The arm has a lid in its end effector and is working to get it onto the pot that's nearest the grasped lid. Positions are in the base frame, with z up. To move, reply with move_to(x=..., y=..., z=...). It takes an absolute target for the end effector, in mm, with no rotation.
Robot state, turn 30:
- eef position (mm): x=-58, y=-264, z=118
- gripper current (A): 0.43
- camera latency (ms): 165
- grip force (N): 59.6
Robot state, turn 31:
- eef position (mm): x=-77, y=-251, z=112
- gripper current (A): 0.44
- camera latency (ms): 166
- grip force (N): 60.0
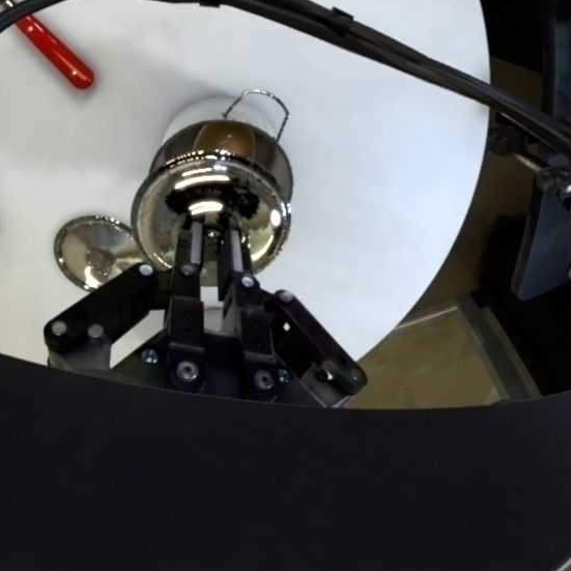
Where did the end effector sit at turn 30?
x=-58, y=-264, z=118

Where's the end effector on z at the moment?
112

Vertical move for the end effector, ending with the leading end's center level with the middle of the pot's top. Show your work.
Now at x=-77, y=-251, z=112
Move by x=0, y=0, z=-29
x: -77 + 0 = -77
y: -251 + 0 = -251
z: 112 - 29 = 83
So: move_to(x=-77, y=-251, z=83)
